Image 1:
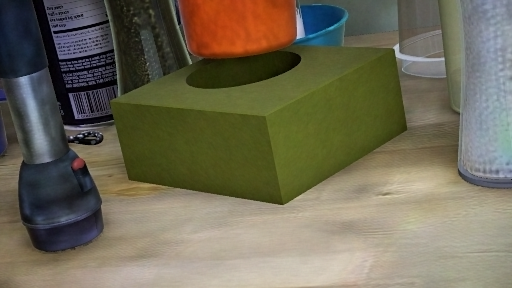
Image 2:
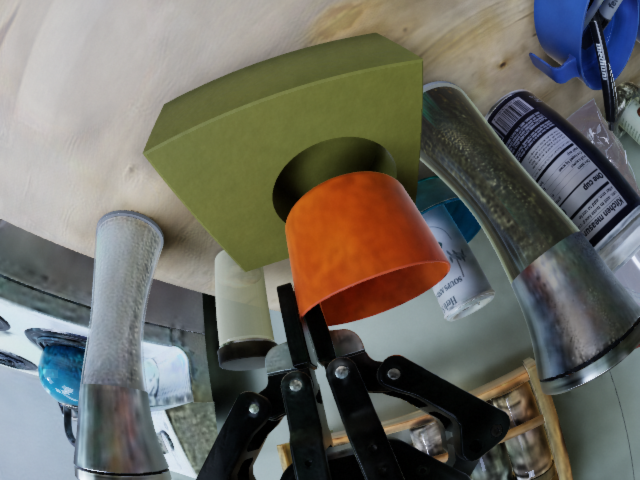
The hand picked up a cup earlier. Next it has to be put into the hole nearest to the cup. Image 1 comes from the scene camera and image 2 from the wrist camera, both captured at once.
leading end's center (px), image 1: [243, 49]
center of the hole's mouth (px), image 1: [243, 69]
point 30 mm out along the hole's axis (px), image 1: [233, 20]
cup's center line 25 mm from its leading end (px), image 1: [238, 7]
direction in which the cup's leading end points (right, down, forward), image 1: [0.12, 0.96, 0.24]
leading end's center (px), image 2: [344, 210]
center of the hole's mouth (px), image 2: [337, 191]
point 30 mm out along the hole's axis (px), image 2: [354, 234]
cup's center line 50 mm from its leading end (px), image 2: [378, 298]
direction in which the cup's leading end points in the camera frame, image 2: [-0.27, -0.84, 0.47]
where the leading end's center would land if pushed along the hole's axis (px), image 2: [338, 195]
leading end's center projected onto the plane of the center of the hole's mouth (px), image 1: [247, 67]

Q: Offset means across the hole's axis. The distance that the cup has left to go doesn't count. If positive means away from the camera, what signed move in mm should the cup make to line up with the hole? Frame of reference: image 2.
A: -4 mm

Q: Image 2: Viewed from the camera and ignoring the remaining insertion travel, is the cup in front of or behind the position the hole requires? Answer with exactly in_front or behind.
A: behind

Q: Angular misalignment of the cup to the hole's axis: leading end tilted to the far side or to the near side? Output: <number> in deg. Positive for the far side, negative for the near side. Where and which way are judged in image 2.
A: -6.5

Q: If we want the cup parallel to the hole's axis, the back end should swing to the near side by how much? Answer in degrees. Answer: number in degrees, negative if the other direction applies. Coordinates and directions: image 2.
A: +6.5

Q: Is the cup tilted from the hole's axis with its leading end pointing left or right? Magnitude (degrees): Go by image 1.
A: left, 4.4 degrees

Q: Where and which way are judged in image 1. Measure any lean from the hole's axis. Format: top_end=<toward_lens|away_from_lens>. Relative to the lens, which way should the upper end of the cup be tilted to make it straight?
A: top_end=toward_lens

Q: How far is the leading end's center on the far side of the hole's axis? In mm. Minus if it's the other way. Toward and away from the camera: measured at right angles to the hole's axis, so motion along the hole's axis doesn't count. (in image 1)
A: +3

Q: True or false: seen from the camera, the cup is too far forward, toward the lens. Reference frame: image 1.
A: False
